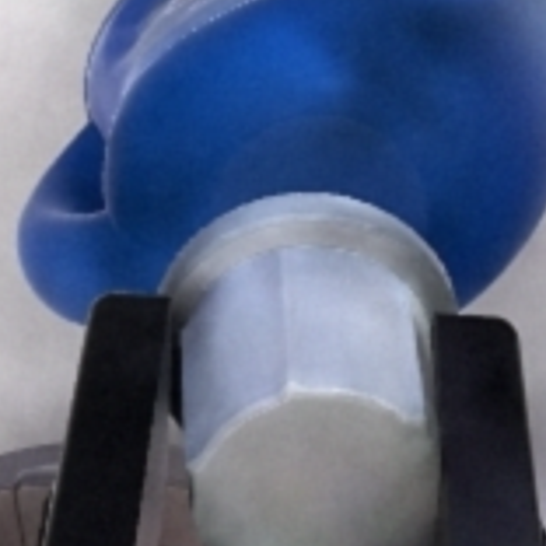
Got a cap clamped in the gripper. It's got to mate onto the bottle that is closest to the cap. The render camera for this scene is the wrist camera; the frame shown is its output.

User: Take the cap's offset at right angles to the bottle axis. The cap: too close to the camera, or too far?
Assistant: Too close
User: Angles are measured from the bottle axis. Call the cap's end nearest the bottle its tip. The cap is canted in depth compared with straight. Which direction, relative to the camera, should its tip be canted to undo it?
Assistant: Away from the camera
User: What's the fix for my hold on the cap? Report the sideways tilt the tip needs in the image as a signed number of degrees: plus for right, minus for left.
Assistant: 6°
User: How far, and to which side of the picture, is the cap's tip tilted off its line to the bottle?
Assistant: 6° to the left
